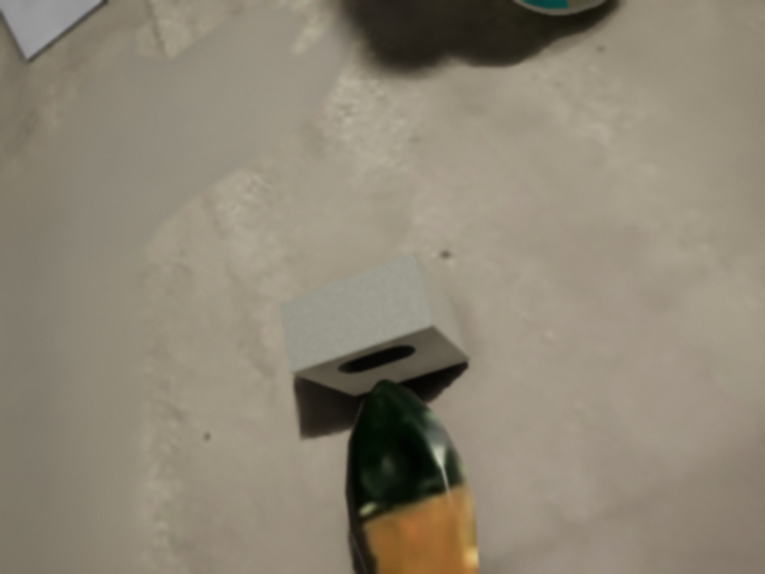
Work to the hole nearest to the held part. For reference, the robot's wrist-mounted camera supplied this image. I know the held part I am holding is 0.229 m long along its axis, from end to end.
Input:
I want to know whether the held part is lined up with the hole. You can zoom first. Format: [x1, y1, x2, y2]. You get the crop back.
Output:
[240, 304, 510, 574]
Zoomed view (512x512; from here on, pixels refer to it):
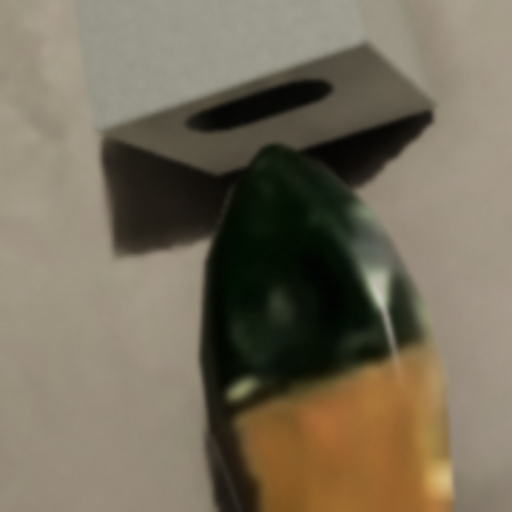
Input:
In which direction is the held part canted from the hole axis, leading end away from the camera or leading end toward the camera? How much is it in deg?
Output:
away, 1 degree
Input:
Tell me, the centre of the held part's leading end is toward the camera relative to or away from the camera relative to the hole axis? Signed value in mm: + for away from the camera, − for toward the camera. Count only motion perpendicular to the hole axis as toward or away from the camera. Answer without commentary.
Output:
3
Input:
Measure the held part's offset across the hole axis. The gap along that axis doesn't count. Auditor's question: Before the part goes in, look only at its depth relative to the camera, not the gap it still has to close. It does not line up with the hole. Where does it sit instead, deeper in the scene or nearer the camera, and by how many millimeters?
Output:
Deeper in the scene, 3 mm
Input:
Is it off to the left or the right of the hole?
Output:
right
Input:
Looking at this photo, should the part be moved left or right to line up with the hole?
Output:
It should be moved left.
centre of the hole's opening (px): (259,106)
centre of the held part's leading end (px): (272,147)
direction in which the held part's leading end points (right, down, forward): [-0.20, -0.89, 0.42]
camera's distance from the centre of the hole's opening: 17.6 cm
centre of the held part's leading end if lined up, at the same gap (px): (267,144)
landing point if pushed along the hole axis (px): (264,110)
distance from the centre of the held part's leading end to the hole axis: 3 mm
